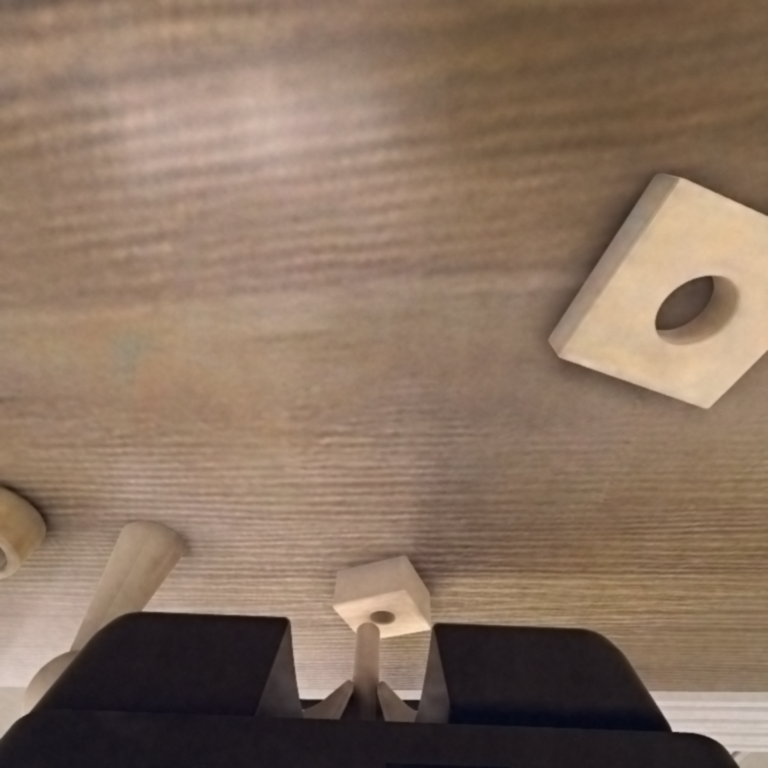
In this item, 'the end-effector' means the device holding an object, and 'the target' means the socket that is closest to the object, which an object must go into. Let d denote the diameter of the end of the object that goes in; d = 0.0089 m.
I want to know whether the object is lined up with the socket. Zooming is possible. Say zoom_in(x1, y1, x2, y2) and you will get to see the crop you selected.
zoom_in(270, 540, 480, 750)
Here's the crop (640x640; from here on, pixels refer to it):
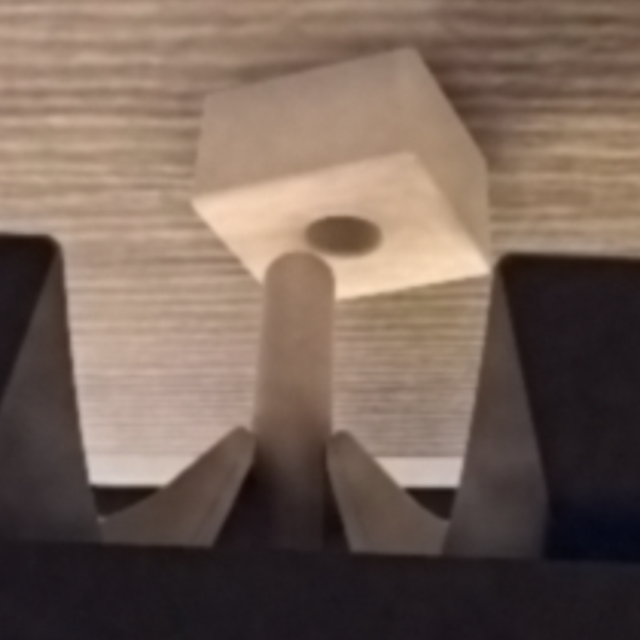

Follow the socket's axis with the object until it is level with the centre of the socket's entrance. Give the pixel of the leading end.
[302, 233]

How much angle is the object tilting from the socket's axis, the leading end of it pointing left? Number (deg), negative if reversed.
1

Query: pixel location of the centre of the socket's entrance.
[343, 239]

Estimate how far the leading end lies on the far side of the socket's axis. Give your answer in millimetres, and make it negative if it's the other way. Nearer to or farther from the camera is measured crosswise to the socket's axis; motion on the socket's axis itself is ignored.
-1

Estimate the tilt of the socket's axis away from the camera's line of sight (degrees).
63

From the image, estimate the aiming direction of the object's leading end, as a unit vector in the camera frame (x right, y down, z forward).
[0.01, -0.25, 0.97]

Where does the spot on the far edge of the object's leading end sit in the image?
[298, 307]

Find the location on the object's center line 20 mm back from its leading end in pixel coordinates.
[290, 433]

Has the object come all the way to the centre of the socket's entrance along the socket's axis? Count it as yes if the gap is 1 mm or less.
No

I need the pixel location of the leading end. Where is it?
[299, 278]

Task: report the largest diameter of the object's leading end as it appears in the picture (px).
72

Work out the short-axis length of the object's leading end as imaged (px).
58

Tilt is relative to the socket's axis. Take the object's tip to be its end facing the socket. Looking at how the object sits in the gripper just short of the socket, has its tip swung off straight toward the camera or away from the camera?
Its tip has swung 18° away from the camera.

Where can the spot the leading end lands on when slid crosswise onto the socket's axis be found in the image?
[342, 284]

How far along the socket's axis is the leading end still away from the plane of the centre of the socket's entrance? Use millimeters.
5 mm

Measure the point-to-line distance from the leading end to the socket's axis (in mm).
5
